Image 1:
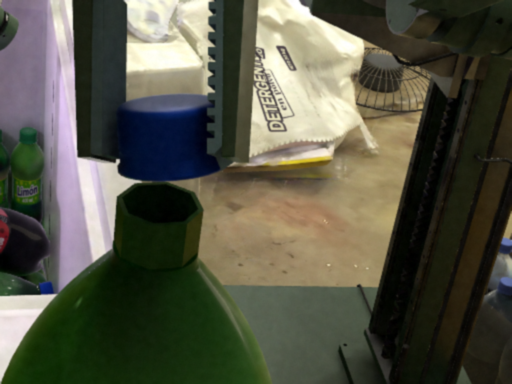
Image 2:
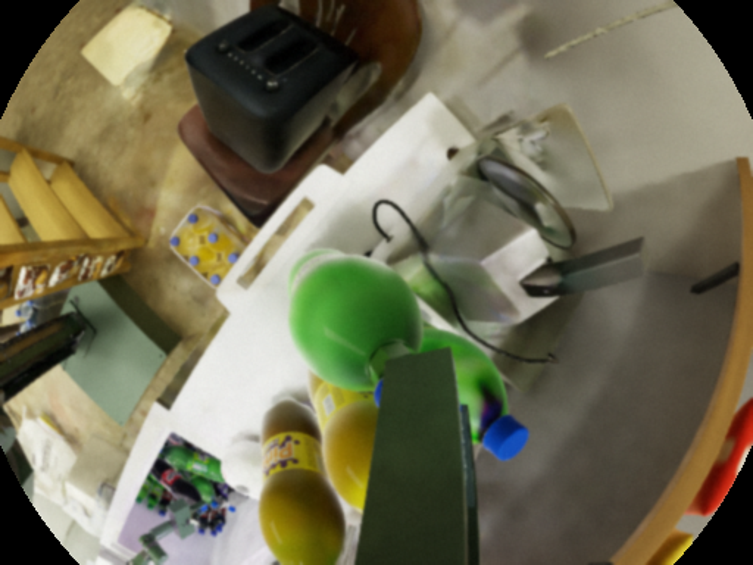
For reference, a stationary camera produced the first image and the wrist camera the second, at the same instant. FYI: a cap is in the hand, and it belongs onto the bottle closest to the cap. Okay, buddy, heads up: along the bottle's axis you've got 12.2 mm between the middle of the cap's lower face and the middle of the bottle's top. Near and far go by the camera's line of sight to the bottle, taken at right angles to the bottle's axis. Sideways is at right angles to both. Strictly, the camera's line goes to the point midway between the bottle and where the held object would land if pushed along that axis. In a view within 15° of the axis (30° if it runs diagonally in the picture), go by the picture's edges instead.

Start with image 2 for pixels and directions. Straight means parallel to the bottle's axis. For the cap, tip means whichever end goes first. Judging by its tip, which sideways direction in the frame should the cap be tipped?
Left
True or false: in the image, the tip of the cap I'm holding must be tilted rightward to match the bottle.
False
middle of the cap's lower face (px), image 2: (411, 388)
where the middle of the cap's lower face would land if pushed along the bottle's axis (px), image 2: (400, 376)
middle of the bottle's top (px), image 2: (404, 378)
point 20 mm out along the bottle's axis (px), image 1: (166, 142)
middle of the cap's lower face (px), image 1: (173, 166)
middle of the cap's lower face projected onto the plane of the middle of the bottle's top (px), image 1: (169, 202)
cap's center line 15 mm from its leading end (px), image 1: (169, 114)
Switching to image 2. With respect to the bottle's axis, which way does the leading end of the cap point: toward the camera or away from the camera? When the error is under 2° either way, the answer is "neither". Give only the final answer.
toward
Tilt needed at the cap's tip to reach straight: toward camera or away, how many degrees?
Away, 10°
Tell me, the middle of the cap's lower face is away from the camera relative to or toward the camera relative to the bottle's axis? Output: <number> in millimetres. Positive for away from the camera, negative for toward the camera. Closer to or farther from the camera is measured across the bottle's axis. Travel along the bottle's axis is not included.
-3
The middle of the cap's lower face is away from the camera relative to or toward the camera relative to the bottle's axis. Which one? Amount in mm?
toward, 3 mm
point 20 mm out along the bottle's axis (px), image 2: (424, 400)
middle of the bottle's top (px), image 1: (160, 203)
